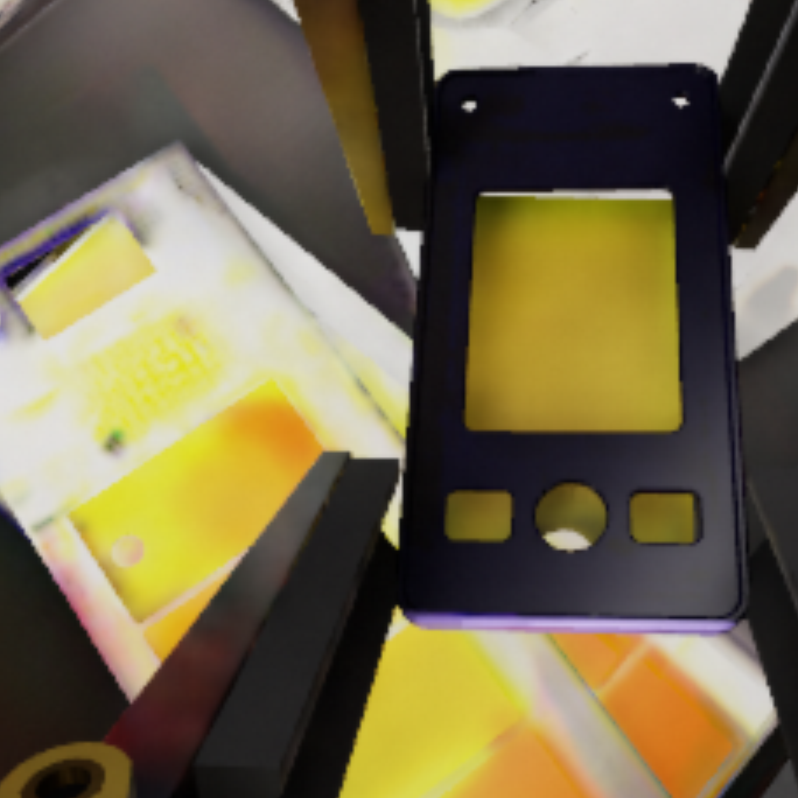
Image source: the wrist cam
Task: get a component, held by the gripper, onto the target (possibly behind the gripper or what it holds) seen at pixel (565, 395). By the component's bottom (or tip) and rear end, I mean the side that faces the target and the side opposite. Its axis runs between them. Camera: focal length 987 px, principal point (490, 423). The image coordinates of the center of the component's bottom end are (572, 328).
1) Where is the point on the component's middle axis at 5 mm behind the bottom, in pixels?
(572, 314)

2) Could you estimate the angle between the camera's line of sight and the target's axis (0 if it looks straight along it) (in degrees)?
19.1

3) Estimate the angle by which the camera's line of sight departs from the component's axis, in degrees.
27.7

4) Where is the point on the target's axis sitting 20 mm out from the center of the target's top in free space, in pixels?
(575, 355)

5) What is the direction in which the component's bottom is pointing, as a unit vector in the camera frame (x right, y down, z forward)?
[0.07, 0.38, 0.92]

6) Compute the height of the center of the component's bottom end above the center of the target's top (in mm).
11.6

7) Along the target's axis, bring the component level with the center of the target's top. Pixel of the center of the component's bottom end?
(566, 353)

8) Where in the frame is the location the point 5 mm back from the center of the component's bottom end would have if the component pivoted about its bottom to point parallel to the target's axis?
(575, 317)

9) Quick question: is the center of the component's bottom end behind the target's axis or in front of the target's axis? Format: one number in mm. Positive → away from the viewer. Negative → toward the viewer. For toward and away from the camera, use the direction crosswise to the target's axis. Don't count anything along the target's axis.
+7.9

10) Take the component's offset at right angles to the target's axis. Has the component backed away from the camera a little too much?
Yes

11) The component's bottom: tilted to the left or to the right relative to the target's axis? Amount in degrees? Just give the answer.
5.6° right

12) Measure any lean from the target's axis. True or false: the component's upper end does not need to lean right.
false

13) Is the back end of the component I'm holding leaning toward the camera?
No.

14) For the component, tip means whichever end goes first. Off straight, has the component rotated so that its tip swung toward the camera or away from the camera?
Toward the camera

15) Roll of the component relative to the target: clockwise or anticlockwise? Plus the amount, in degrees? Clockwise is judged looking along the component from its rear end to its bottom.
0.4° clockwise
